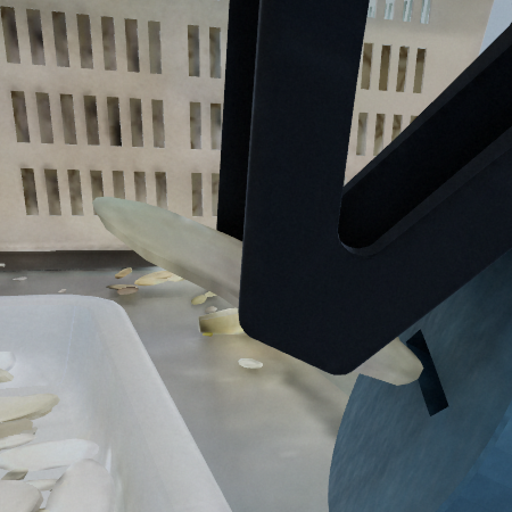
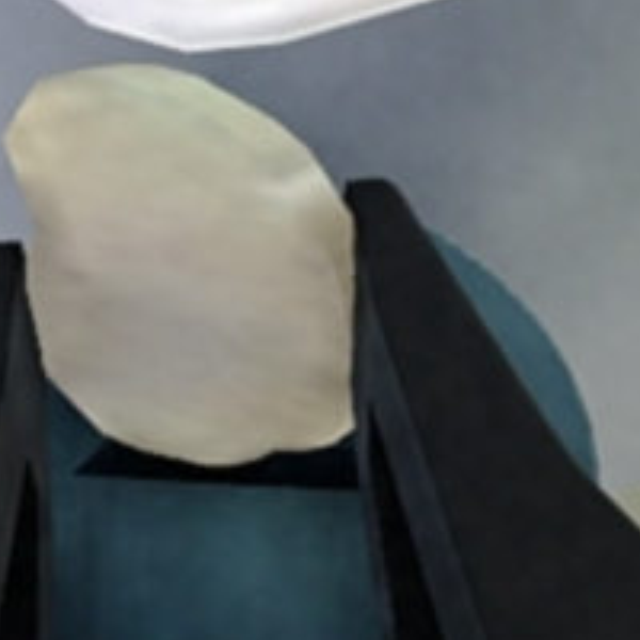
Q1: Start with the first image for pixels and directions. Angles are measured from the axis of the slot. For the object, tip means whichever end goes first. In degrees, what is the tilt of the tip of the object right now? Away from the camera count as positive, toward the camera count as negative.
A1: +5°
